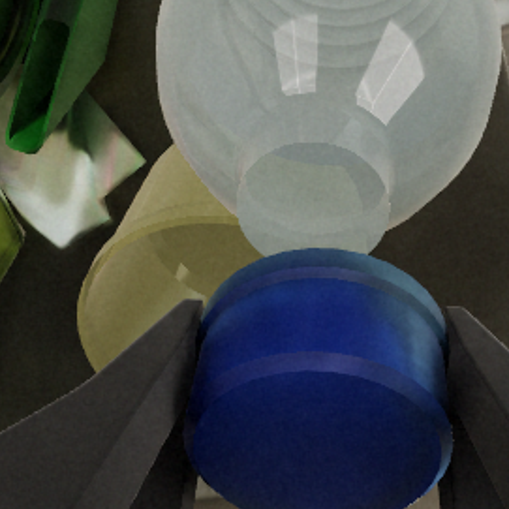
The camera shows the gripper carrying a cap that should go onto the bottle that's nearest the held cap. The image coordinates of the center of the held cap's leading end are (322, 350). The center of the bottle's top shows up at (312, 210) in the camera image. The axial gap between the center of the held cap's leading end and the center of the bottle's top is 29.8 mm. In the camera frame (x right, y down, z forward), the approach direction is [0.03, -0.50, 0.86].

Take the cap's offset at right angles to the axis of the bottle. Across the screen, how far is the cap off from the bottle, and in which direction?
3.2 mm to the right
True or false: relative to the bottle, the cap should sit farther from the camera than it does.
False
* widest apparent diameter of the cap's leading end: 250 px
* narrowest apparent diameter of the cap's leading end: 184 px
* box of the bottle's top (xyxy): [235, 142, 389, 271]
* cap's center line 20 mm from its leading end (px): (316, 459)
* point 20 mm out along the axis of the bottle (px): (305, 283)
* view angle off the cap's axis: 42°
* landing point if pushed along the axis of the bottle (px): (329, 232)
